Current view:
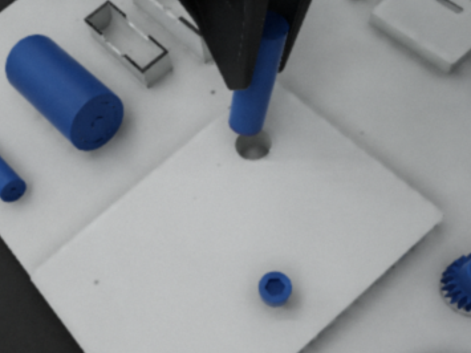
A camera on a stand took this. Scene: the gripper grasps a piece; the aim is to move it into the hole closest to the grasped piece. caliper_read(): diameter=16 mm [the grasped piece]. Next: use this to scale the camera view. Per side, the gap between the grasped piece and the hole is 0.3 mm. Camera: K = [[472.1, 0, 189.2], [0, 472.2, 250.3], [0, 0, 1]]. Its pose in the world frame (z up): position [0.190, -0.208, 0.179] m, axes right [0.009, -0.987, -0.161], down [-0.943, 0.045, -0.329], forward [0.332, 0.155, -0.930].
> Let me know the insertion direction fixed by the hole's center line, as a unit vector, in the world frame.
[0.00, 0.00, -1.00]
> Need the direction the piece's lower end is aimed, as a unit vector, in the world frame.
[-0.15, 0.20, -0.97]
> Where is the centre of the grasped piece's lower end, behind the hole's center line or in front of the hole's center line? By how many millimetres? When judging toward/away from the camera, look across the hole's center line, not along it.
Behind, 4 mm
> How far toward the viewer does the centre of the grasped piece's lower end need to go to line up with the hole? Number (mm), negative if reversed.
4
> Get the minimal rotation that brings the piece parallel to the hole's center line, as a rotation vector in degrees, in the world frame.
[-12, -9, 0]
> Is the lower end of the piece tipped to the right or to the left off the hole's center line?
Left
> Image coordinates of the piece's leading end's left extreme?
(228, 122)
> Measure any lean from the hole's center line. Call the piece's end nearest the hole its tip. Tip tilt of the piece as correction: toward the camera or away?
As correction, the tip should be tilted 8.5° away from the camera.
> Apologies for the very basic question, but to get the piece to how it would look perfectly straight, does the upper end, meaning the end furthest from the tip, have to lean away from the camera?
No
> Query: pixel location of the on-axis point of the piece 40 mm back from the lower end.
(261, 47)
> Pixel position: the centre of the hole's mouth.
(253, 143)
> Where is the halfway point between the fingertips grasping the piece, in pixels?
(258, 80)
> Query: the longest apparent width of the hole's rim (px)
37 px
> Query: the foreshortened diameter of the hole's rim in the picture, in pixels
31 px
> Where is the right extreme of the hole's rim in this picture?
(271, 141)
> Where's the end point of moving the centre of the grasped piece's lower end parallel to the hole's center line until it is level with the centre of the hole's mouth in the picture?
(247, 137)
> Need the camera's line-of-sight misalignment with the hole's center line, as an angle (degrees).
31.9 degrees
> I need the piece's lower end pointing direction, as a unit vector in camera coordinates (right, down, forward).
[-0.04, 0.47, 0.88]
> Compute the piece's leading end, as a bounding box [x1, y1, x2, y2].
[228, 110, 263, 136]
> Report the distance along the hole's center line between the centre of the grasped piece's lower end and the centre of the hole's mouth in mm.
12 mm
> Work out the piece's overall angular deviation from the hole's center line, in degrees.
14.6 degrees
